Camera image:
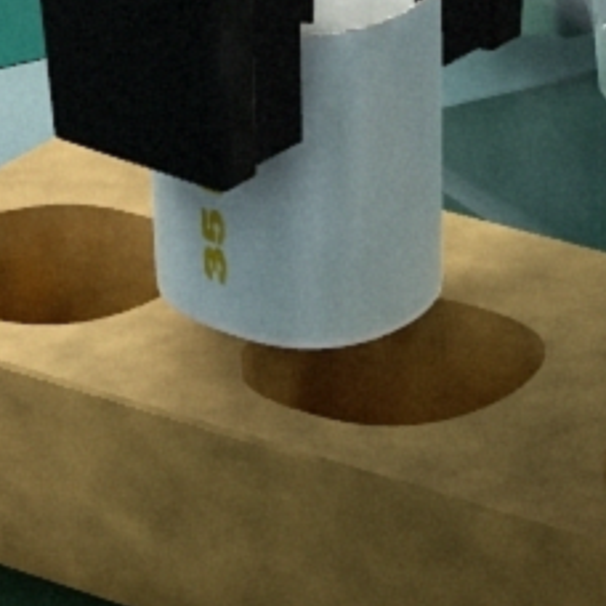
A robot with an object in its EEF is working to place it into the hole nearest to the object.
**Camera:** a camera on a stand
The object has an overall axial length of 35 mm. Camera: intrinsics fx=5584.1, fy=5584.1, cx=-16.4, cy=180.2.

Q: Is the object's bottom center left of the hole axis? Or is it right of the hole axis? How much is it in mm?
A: 8.9 mm left

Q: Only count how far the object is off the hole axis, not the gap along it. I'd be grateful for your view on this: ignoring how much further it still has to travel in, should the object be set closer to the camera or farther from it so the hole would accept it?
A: closer

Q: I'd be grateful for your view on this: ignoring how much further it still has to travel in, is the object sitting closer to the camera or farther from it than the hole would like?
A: farther

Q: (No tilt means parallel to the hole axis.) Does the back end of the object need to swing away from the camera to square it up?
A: Yes

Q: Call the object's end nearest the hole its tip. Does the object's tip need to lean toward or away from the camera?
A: It needs to lean toward the camera.

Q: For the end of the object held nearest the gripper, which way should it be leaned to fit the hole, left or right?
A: left

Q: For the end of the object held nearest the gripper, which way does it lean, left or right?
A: right
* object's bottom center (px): x=296, y=288
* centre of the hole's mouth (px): x=389, y=357
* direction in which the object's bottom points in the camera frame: [0.05, 0.90, 0.44]
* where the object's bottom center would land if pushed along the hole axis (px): x=302, y=350
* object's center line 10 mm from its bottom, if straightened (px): x=288, y=200
